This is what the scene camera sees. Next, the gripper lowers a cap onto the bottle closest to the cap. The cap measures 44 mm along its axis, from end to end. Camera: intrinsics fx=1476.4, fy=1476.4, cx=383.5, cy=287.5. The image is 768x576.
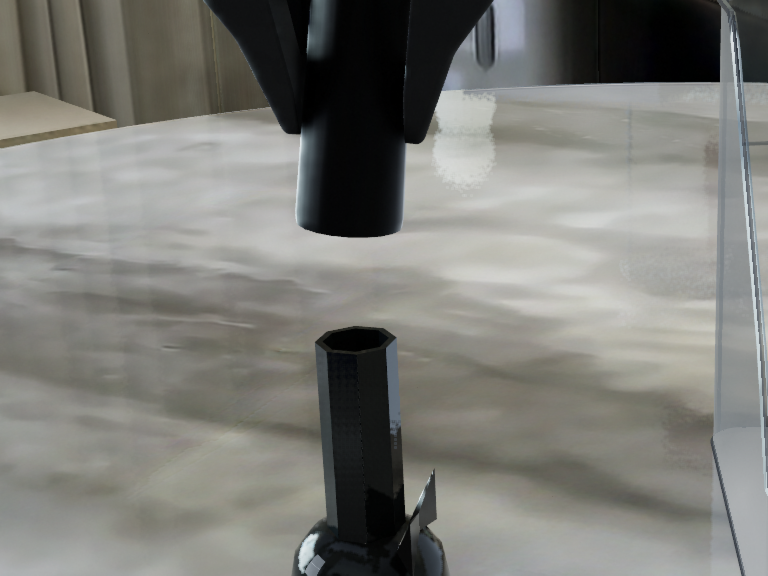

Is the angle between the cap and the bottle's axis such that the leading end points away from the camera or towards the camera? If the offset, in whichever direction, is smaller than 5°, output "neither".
neither
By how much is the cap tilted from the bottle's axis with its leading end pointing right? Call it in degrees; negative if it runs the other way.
-6.5
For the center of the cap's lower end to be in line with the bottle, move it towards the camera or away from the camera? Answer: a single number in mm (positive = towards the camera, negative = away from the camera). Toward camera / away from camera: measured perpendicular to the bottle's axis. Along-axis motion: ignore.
+0.2
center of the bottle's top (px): [355, 339]
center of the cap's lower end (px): [349, 223]
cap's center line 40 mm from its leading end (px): [360, 12]
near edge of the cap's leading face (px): [350, 237]
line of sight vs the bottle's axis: 69.9°
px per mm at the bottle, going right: 5.1
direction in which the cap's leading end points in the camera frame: [-0.06, 0.95, 0.30]
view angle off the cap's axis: 75.2°
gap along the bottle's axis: 23.6 mm
